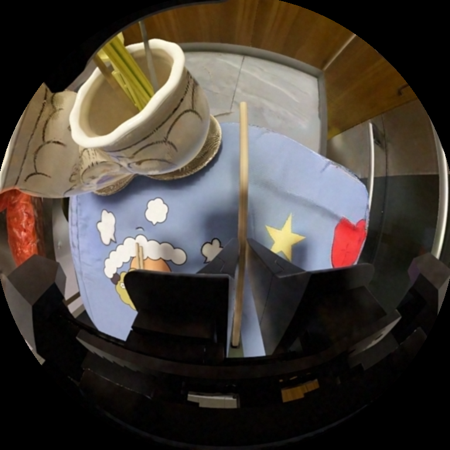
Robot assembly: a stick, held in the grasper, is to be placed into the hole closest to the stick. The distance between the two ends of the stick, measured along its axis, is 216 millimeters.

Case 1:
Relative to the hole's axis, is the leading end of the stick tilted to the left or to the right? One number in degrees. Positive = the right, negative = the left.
4

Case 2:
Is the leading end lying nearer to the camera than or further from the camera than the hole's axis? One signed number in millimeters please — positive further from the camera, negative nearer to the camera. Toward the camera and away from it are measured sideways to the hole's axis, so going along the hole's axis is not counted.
0.7

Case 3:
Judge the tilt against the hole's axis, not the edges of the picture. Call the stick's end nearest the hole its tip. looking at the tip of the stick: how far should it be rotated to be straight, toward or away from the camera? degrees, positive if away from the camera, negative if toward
-9°
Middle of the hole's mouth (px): [235, 345]
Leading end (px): [235, 344]
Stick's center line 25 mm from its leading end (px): [236, 332]
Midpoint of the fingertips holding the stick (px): [240, 245]
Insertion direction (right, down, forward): [-0.11, 0.98, 0.16]
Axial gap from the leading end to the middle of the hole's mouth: 1.5 mm
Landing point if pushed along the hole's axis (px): [235, 344]
